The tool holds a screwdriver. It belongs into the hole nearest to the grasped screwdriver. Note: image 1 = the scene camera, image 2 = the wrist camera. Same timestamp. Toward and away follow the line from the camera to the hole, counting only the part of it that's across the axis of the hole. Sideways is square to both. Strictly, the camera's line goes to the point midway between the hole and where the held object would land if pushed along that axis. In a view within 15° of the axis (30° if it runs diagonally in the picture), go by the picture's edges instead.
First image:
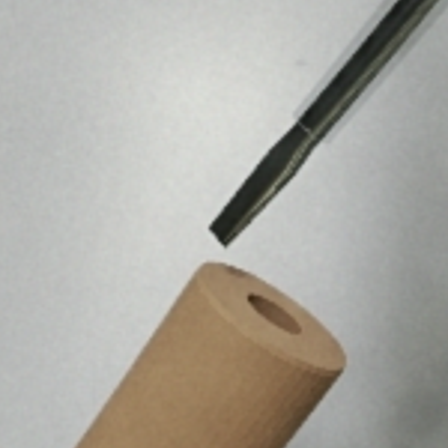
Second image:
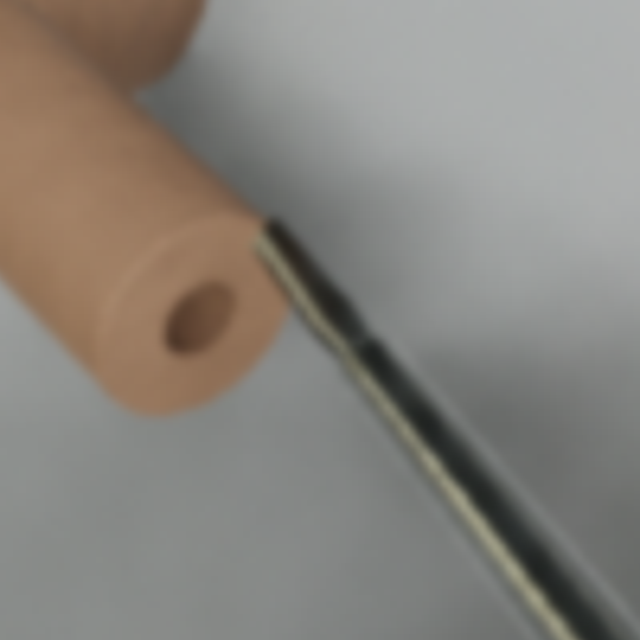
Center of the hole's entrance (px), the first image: (274, 313)
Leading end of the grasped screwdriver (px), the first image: (216, 238)
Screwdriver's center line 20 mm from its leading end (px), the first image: (355, 75)
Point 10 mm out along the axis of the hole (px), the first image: (335, 226)
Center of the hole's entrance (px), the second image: (200, 318)
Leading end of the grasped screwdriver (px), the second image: (262, 231)
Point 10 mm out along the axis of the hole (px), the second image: (279, 396)
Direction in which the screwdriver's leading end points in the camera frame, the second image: [-0.52, -0.56, 0.65]
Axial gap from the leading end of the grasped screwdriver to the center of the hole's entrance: 2.5 mm
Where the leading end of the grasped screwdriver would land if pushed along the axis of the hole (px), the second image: (243, 213)
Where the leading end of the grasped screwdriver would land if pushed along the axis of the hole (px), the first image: (203, 258)

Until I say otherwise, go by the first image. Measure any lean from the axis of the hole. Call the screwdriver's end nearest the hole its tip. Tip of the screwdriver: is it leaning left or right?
Left.

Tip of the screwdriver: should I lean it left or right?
Right.

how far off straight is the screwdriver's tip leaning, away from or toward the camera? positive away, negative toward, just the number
+2°

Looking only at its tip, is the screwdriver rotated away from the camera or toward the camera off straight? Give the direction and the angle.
Away from the camera, 2°

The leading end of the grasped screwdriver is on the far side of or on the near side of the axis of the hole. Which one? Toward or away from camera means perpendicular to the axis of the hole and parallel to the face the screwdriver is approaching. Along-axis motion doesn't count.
Far side

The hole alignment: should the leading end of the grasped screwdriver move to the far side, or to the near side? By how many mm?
Near side, 1.8 mm
